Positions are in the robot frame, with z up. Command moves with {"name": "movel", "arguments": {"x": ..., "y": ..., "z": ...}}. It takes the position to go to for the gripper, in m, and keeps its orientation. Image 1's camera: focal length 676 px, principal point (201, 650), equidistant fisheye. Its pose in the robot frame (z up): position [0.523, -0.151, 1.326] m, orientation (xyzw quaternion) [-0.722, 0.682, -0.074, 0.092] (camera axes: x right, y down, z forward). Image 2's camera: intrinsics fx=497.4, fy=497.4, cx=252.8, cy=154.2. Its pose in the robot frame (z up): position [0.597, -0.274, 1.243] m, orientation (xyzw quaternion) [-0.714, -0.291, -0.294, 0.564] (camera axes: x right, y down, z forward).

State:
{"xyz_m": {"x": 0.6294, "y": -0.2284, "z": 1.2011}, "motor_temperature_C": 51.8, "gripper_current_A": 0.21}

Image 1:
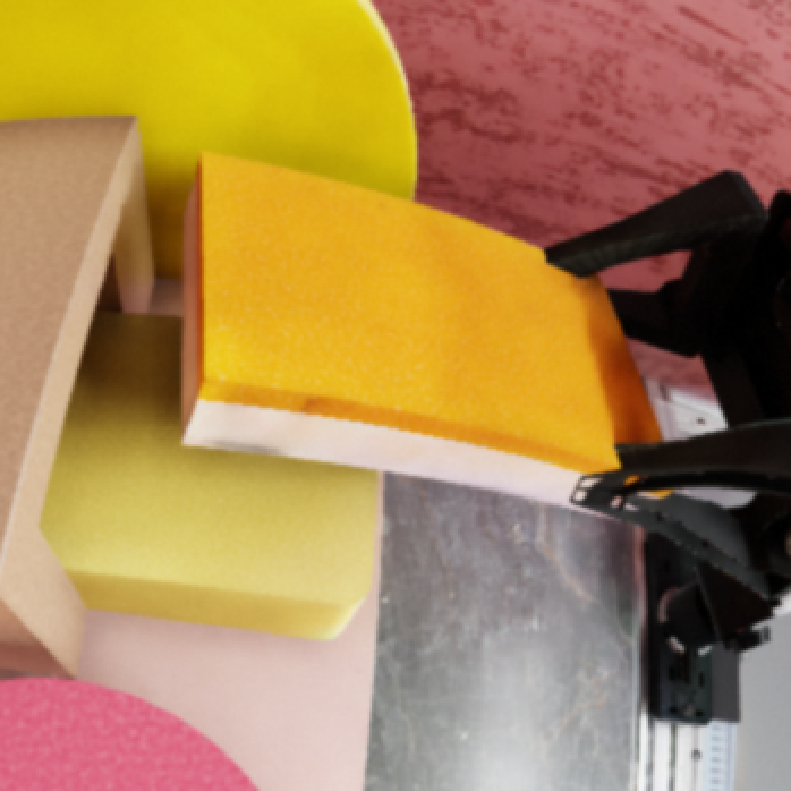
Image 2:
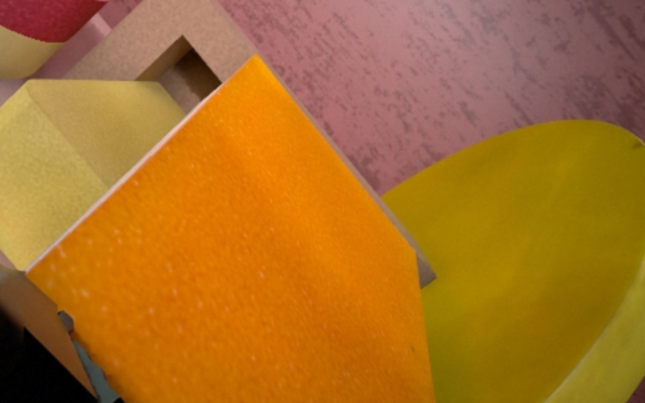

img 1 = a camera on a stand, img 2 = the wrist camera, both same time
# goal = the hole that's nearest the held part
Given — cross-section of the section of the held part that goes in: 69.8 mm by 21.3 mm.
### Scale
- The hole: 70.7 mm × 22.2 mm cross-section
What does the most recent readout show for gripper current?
0.21 A

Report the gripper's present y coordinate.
-0.2284

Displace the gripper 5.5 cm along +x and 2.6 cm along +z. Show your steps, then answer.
Now at {"x": 0.6294, "y": -0.2284, "z": 1.2011}
Move by {"x": 0.0550, "y": 0.0000, "z": 0.0260}
x: 0.6294 + 0.0550 = 0.6844
y: -0.2284 + 0.0000 = -0.2284
z: 1.2011 + 0.0260 = 1.2271
Answer: {"name": "movel", "arguments": {"x": 0.6844, "y": -0.2284, "z": 1.2271}}
